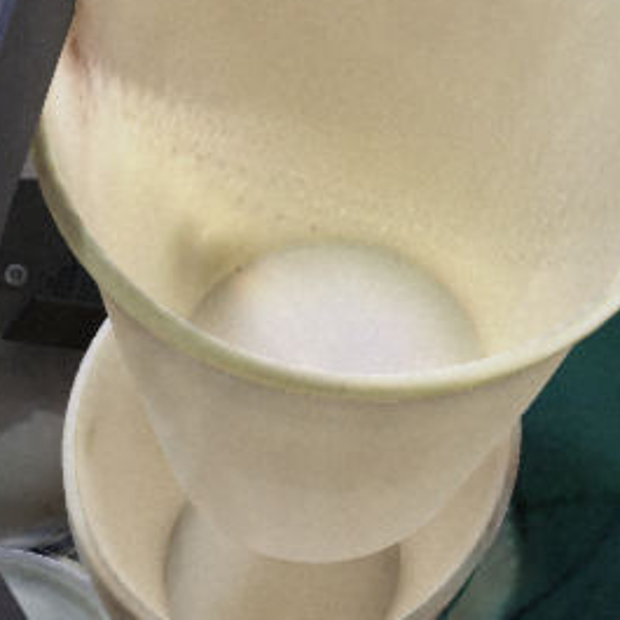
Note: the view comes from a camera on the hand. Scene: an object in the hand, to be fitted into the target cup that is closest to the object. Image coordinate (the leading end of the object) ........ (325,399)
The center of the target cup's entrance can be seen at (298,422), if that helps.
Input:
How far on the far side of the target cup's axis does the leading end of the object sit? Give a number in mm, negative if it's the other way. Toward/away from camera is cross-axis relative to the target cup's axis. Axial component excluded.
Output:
-5
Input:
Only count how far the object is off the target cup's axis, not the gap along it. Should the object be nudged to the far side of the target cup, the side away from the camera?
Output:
Yes
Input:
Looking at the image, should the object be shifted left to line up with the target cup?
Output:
Yes
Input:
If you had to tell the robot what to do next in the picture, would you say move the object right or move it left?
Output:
I'd say move it left.
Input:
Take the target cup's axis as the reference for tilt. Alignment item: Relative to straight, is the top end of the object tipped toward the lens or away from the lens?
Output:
The top end is tipped 3° away from the lens.
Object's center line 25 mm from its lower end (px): (336,335)
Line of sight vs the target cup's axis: 18°
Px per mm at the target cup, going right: 5.7
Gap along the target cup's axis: 26 mm
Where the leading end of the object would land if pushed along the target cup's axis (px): (316,450)
